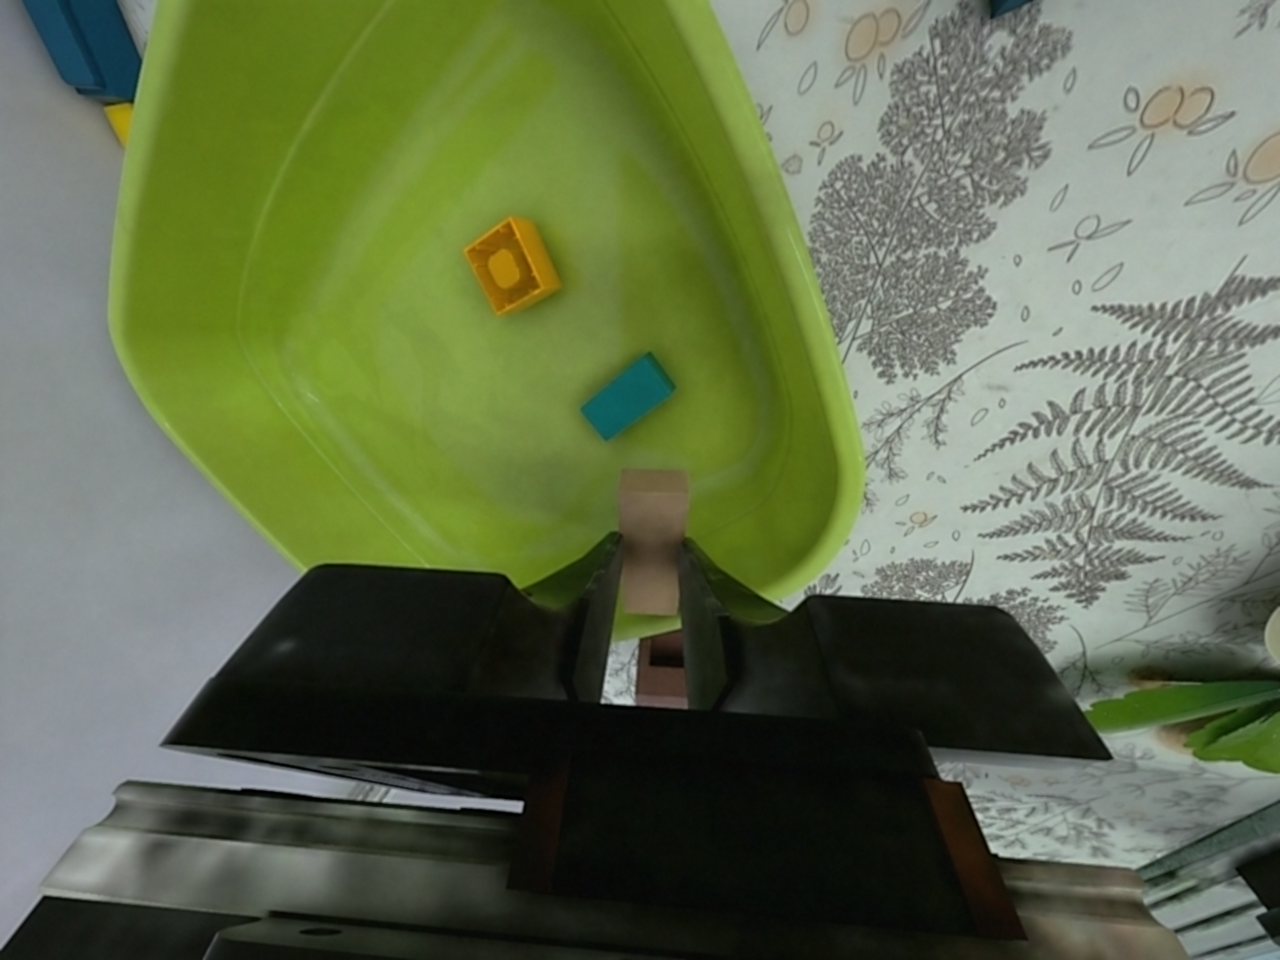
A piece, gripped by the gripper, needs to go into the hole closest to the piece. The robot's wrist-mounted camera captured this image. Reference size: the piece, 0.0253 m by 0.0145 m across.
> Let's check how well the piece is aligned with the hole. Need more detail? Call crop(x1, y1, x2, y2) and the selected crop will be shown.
crop(540, 460, 810, 730)
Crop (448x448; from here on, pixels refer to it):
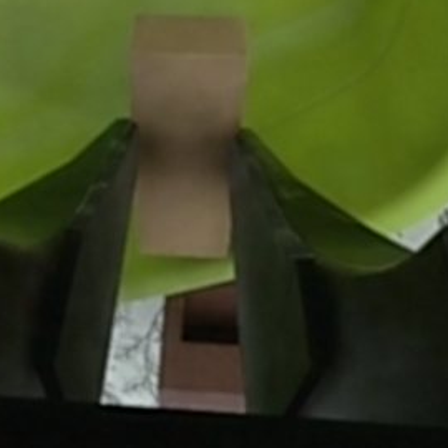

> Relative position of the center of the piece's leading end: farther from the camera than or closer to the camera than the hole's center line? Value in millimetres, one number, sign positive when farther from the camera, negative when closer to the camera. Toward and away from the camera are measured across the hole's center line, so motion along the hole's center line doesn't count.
-2

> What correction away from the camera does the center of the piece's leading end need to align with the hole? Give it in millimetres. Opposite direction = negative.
2

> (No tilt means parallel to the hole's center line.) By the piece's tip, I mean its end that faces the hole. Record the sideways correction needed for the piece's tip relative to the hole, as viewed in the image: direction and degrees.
Right, 1.9°

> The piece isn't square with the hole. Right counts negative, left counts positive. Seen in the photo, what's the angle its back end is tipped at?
-1.9°

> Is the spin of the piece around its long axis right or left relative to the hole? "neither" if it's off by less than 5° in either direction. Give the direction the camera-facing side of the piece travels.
neither

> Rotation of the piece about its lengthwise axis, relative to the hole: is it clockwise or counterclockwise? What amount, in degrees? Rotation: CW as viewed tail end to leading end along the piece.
Counterclockwise, 1.5°

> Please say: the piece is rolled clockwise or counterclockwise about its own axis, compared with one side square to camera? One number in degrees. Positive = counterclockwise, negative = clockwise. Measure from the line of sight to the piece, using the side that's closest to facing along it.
-0.4

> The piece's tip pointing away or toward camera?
toward

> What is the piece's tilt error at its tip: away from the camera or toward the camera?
The tip is off by 6.6° toward the camera.

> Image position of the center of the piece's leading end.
[182, 234]

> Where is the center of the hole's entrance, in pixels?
[216, 320]

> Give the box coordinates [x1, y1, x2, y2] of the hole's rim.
[178, 296, 253, 346]

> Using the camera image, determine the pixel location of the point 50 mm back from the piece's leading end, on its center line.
[186, 114]

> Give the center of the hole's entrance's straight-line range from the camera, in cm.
25.6 cm

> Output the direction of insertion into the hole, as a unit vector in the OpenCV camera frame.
[0.04, 0.71, 0.71]

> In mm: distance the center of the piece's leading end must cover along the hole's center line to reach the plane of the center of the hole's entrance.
71 mm

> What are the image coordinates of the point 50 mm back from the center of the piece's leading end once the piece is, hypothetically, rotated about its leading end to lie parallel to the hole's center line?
[178, 133]

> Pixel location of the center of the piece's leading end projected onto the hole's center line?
[221, 229]

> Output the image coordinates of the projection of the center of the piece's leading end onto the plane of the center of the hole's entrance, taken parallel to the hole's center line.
[186, 325]

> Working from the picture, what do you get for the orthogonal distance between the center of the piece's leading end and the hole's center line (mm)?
11 mm
